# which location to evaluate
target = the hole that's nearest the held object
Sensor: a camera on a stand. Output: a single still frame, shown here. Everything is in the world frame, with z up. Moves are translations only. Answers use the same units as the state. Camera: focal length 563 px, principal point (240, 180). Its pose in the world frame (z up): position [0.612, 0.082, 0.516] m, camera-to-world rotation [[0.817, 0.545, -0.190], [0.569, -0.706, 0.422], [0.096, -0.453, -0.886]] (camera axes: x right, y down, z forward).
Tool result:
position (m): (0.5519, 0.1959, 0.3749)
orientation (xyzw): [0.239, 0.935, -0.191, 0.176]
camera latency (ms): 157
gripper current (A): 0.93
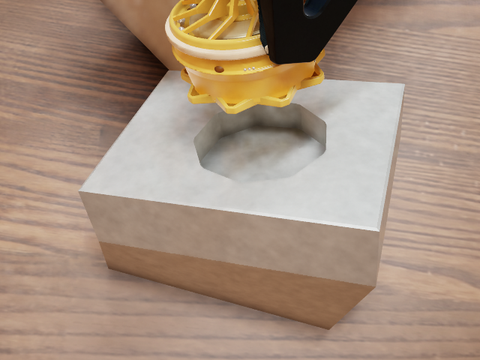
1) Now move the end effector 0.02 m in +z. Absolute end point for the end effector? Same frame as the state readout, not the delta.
(0.5519, 0.1959, 0.3949)

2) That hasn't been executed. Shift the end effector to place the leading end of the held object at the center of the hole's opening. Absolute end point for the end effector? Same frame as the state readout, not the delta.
(0.5624, 0.1905, 0.3489)
